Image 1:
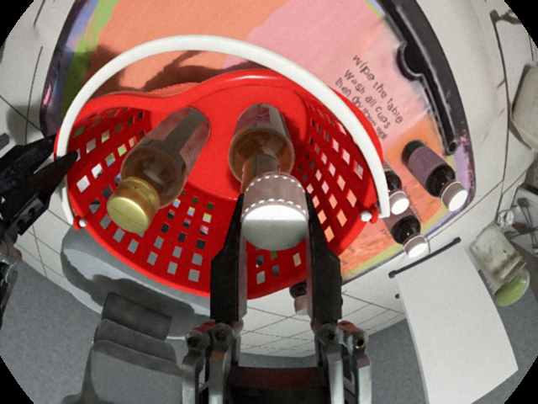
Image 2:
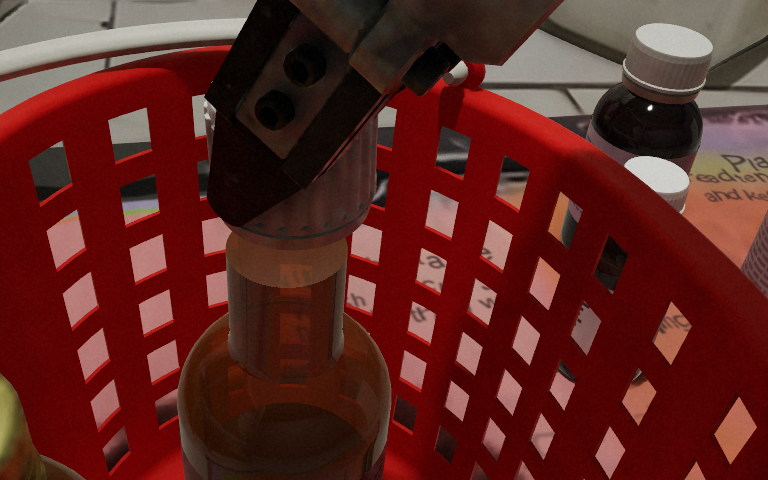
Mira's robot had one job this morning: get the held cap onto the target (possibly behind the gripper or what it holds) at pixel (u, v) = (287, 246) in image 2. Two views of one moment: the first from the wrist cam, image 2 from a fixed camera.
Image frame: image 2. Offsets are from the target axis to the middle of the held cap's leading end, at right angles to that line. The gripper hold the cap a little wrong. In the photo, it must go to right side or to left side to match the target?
Left side
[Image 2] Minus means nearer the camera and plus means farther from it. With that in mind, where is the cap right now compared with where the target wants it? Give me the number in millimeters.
+8 mm
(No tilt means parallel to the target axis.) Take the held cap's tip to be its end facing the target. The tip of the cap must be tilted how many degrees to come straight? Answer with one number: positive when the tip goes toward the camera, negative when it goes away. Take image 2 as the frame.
+2.7°
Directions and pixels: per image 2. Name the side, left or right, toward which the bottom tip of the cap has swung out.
right
